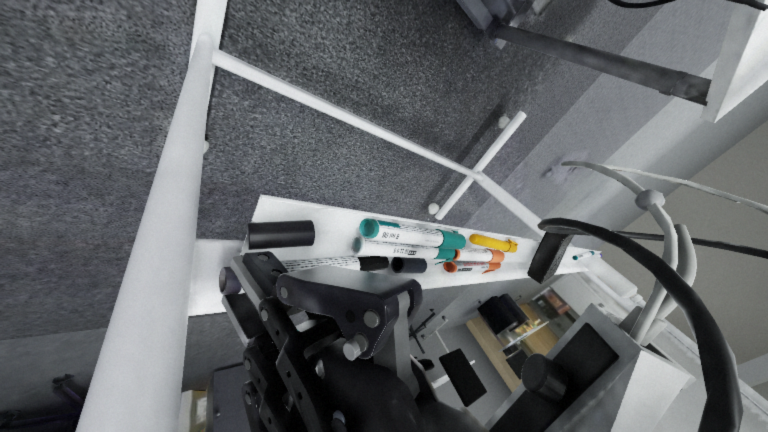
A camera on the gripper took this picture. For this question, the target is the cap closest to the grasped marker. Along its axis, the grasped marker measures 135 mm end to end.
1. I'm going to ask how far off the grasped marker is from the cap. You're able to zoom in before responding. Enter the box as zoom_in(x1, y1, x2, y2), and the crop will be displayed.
zoom_in(330, 220, 430, 320)
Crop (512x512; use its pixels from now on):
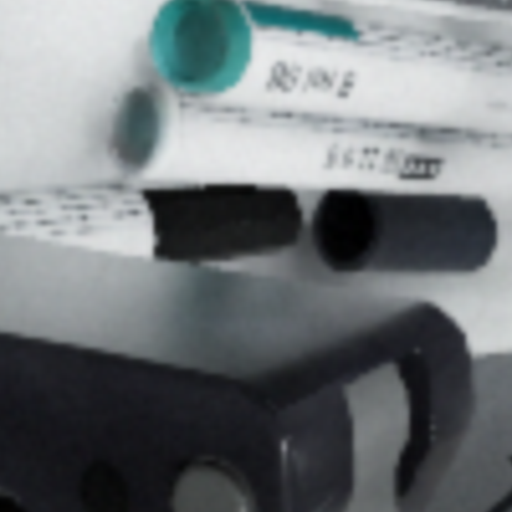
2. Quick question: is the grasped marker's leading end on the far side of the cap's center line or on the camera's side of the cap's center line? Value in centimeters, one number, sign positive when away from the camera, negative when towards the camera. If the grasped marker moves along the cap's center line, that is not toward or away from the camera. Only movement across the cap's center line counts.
-0.50
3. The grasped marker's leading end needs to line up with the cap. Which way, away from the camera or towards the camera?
away
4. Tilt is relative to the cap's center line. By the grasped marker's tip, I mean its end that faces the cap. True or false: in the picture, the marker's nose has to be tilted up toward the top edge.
False
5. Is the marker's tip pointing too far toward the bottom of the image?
No
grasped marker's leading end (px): x=275, y=216
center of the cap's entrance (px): x=347, y=225
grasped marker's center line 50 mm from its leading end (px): x=64, y=239
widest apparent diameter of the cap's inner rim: 75 px
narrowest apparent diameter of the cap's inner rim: 54 px
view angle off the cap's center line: 43°
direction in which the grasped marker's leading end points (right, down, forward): [0.68, 0.07, 0.73]
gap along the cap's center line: 2.55 cm
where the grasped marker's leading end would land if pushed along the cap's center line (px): x=365, y=222
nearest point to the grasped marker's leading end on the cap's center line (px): x=257, y=219
